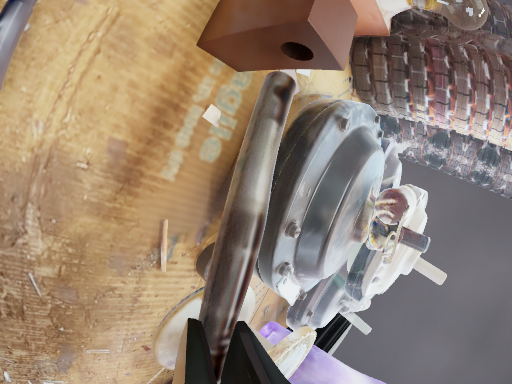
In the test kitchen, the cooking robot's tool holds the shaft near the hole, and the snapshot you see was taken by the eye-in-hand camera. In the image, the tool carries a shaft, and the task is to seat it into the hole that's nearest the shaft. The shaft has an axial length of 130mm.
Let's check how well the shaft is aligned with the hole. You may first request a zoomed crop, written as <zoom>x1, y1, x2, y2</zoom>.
<zoom>180, 0, 390, 210</zoom>
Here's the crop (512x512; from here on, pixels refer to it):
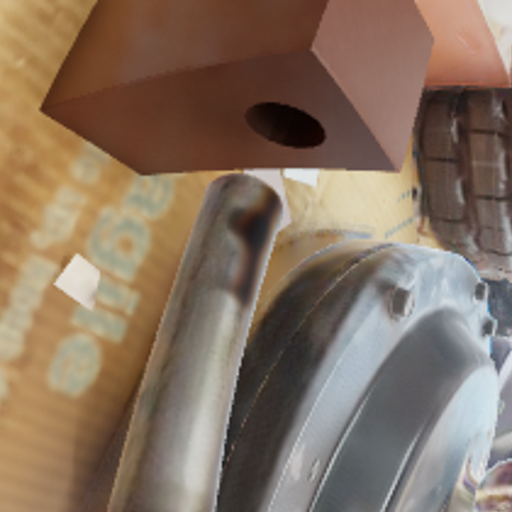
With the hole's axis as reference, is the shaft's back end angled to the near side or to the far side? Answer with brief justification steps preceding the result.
If it were straight, the shaft would be seen about 67° from end-on
It's seen about 51° from end-on
Its back end leans 67 - 51 = 16° to the near side, so its leading end points to the far side
So: Near side
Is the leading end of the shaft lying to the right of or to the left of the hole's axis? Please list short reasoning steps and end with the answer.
Leading end at (245, 191), hole at (285, 126)
Gap along the axis ≈ 15.8 mm
Pushed straight in, it lands at (272, 120)
Its miss has a component of 14.3 px left
Scale that way ≈ 5.5 px/mm
Offset = 14.3 / 5.5 = 2.6 mm
So: Left
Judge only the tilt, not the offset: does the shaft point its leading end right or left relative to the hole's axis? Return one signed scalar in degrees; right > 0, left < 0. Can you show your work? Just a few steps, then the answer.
Leading end at (245, 191)
50 mm back along its center line: (176, 465)
If it were straight, that would be at (151, 460)
The difference has a component of 24.3 px right
At about 6.41 px/mm, that's 24.3 / 6.41 = 3.8 mm
Its back end leans asin(3.8 / 50) = 4° that way, so its leading end points left
So: -4
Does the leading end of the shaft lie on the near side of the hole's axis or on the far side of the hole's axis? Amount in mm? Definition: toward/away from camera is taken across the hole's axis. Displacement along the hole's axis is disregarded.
Near side, 0.5 mm
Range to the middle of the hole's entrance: 11.0 cm
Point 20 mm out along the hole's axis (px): (252, 217)
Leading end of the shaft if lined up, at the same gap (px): (259, 197)
